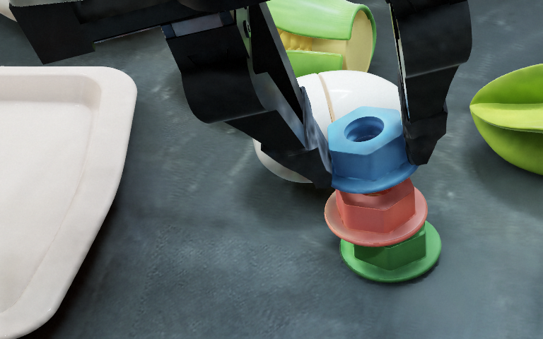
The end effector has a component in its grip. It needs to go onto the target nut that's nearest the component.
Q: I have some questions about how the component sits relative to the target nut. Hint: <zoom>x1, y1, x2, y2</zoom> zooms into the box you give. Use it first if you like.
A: <zoom>300, 120, 440, 260</zoom>
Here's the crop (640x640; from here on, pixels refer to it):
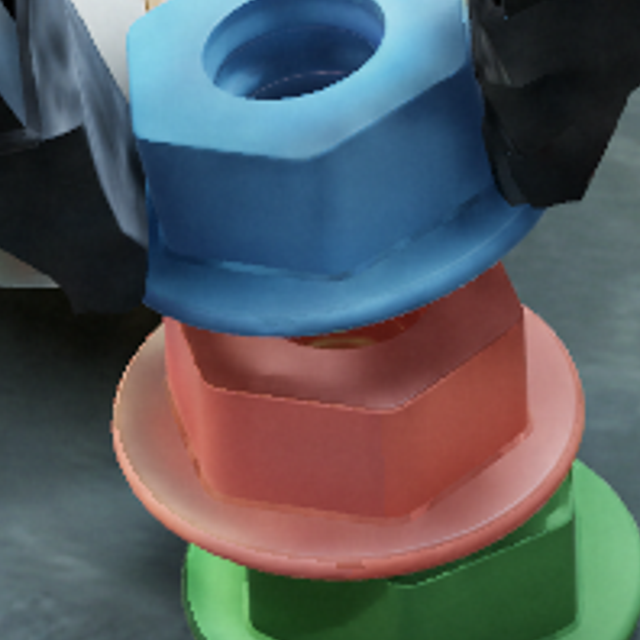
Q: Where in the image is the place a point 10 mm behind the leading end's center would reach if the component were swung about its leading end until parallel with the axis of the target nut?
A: [327, 76]
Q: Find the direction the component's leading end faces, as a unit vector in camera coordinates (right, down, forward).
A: [0.26, 0.77, 0.59]
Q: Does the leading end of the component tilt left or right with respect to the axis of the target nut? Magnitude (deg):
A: 10 degrees right
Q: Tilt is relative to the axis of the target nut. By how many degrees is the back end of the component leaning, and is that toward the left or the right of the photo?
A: 10°, toward the left.
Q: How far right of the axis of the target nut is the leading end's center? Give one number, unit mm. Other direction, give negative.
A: -0.2
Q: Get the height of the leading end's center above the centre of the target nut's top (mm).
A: 8.2
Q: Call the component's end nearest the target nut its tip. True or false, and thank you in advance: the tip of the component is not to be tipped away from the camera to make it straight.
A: False
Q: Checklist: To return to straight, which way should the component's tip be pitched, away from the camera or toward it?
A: The tip should be pitched 2° away from the camera.
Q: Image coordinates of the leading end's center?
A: [333, 186]
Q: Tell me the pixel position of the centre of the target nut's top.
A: [342, 289]
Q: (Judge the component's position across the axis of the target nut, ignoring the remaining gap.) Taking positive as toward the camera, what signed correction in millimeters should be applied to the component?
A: +1.6 mm
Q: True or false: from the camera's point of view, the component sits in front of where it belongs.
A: False
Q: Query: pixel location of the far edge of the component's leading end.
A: [327, 43]
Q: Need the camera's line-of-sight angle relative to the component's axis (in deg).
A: 53
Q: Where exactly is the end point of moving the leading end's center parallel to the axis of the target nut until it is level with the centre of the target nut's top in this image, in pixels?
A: [338, 274]
